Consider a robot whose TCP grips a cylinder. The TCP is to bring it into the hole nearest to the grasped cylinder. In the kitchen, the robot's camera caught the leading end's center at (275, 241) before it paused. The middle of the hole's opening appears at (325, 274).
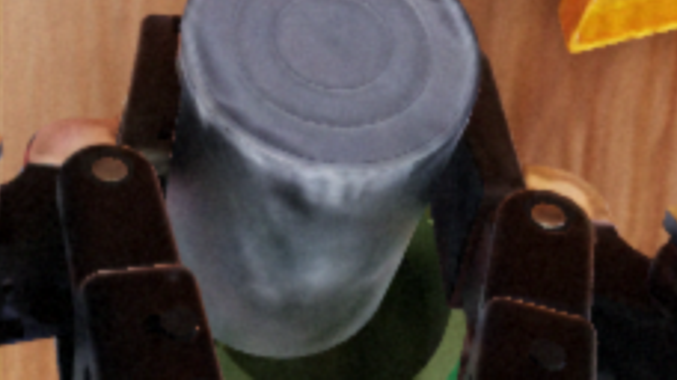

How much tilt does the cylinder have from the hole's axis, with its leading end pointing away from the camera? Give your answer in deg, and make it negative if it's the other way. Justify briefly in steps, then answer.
Leading end at (275, 241)
50 mm back along its center line: (320, 85)
If it were straight, that would be at (319, 93)
The difference has a component of 8.0 px farther from the camera
At about 5.66 px/mm, that's 8.0 / 5.66 = 1.4 mm
Its rear end leans asin(1.4 / 50) = 2° that way, so its leading end points closer to the camera
Final answer: -2
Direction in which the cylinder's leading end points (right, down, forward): [-0.13, 0.64, 0.75]
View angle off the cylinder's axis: 28°
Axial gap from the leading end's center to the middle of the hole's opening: 4.4 mm
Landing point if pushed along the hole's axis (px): (272, 252)
